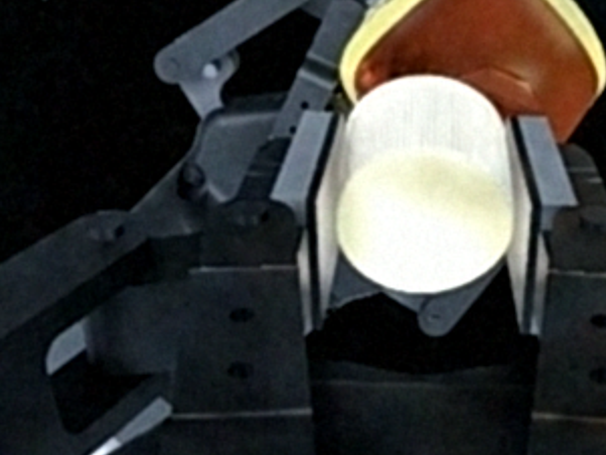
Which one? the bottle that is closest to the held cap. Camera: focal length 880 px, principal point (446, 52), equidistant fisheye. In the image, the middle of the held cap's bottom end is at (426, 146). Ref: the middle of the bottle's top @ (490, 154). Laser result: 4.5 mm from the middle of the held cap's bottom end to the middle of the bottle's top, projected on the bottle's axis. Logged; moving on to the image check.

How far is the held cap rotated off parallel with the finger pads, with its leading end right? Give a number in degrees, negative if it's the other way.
0

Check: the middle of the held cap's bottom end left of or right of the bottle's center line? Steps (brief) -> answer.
Leading end at (426, 146), bottle at (490, 154)
Gap along the axis ≈ 4.5 mm
Pushed straight on, it lands at (427, 139)
Its miss has a component of 63.2 px left
Scale that way ≈ 5.21 px/mm
Offset = 63.2 / 5.21 = 12.1 mm
Answer: Left

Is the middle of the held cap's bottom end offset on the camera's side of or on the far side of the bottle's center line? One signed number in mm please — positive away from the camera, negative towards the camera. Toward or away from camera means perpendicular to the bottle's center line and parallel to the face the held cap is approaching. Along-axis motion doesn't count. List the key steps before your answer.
Leading end at (426, 146), bottle at (490, 154)
Gap along the axis ≈ 4.5 mm
Pushed straight on, it lands at (427, 139)
Its miss has a component of 17.1 px towards the camera
Scale that way ≈ 4.94 px/mm
Offset = 17.1 / 4.94 = 3.5 mm
Answer: -3.5

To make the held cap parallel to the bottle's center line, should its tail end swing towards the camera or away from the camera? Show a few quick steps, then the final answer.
If it were straight, the held cap would be seen about 18° from end-on
It's seen about 31° from end-on
Its tail end leans 31 - 18 = 13° away from the camera, so its leading end points towards the camera
Answer: Towards

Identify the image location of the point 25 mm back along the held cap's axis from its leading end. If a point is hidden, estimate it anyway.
(425, 226)

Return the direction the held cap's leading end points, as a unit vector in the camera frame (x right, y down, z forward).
[-0.01, -0.43, 0.90]

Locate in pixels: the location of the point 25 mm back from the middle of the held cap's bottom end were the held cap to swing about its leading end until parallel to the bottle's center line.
(422, 196)
